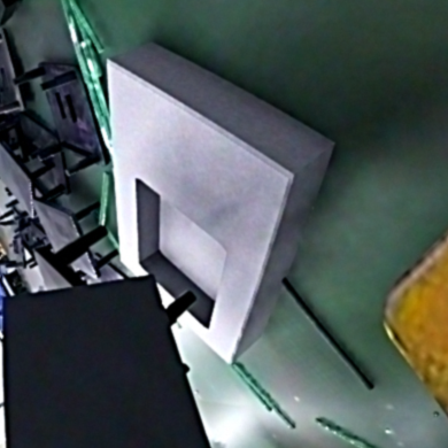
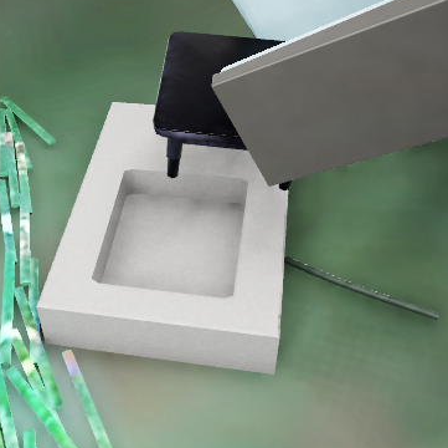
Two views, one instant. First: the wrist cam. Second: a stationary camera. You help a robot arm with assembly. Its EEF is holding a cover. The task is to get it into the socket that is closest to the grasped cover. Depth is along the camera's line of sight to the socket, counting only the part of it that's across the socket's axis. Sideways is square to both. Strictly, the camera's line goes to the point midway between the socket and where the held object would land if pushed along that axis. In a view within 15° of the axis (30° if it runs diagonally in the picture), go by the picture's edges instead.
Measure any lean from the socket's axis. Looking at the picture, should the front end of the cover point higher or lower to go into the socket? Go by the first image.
lower

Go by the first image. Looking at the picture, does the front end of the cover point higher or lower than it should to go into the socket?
higher

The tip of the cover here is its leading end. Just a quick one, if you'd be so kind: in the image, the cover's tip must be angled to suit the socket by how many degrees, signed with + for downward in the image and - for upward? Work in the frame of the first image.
+4°

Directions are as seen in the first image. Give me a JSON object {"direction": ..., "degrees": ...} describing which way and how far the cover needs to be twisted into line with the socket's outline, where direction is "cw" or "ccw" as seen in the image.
{"direction": "cw", "degrees": 3}

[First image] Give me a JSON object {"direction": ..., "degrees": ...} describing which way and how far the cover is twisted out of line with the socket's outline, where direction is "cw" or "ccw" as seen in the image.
{"direction": "ccw", "degrees": 3}

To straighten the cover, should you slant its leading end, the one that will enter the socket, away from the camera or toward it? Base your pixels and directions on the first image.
toward

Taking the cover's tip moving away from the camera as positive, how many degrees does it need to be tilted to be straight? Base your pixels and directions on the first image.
-2°

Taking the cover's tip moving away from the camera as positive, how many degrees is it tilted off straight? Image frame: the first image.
2°

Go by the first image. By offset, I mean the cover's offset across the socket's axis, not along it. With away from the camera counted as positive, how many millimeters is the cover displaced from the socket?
-19 mm
